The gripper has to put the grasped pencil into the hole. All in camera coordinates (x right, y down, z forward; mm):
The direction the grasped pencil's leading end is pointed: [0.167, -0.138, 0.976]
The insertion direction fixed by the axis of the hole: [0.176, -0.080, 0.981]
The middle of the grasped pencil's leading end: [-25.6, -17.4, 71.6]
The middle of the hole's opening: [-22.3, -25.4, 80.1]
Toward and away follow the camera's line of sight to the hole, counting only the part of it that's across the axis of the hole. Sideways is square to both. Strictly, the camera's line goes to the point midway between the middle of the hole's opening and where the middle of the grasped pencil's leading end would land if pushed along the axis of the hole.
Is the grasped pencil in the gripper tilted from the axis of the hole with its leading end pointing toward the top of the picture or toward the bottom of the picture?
Up
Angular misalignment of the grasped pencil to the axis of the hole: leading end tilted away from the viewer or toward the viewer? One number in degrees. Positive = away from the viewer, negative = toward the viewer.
2
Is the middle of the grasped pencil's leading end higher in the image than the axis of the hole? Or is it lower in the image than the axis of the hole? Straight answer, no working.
Lower
